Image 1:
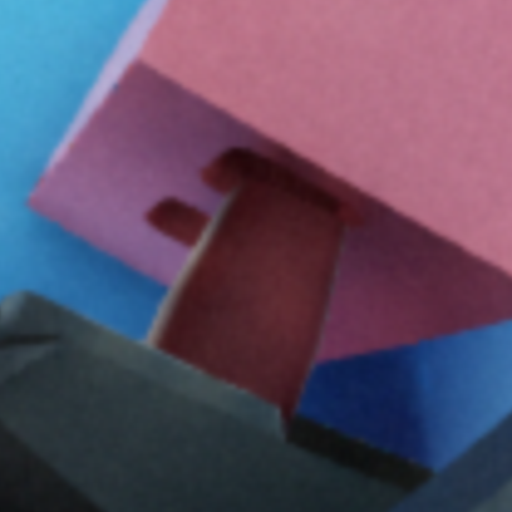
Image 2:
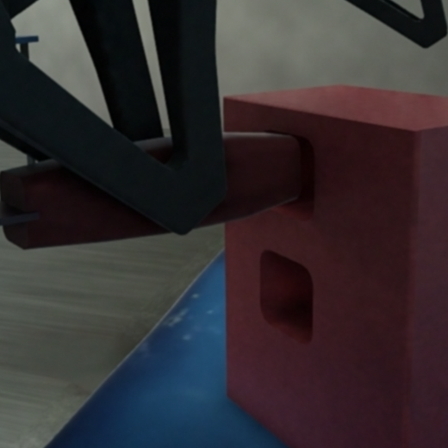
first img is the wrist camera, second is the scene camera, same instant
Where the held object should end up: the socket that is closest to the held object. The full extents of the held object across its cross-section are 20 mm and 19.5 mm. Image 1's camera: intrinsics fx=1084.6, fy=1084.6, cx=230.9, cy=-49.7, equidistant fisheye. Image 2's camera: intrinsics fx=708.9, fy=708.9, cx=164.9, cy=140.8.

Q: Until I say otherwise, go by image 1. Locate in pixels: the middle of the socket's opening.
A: (278, 197)

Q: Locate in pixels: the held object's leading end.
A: (283, 214)

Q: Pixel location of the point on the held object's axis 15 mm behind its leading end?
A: (245, 310)

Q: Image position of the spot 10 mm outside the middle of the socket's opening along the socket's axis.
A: (250, 257)

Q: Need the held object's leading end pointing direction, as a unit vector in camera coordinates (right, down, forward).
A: [0.37, -0.77, 0.53]

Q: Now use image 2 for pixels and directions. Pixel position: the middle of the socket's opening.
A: (285, 174)

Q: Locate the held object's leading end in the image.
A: (278, 165)

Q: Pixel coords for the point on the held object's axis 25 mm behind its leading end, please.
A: (195, 179)

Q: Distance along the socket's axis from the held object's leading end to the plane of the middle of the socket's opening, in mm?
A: 3.0 mm

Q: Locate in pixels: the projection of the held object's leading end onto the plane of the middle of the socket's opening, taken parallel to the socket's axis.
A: (288, 163)

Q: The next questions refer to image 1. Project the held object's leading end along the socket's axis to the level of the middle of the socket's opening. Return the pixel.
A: (292, 196)

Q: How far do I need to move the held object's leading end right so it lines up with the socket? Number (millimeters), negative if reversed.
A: -1.7

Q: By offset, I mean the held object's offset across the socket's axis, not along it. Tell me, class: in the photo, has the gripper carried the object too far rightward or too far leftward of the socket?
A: It has carried it too far rightward.

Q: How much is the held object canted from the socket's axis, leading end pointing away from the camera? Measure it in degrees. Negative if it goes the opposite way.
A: 0

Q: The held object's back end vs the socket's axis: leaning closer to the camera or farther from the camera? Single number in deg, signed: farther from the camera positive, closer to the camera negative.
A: 0

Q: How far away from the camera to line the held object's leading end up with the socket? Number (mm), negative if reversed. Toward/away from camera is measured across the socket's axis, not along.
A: 2.6

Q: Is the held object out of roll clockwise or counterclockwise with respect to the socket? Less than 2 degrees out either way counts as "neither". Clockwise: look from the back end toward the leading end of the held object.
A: Counterclockwise

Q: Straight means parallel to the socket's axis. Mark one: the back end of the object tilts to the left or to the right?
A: right

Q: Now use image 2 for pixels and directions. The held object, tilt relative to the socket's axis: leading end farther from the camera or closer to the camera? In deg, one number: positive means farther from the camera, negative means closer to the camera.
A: 3

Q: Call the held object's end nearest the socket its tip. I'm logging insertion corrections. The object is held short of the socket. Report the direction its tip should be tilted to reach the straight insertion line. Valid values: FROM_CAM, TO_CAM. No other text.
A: TO_CAM
